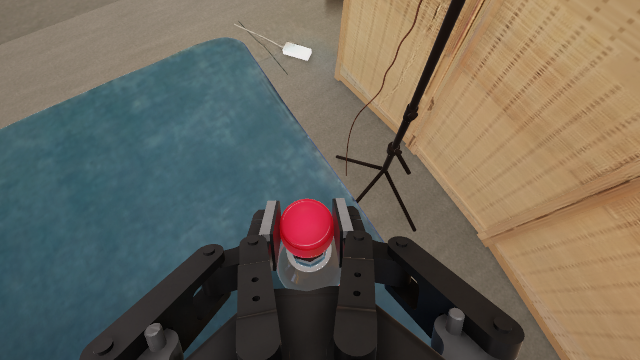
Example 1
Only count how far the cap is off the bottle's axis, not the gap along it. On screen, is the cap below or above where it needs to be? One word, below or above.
above
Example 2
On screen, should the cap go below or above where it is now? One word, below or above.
below
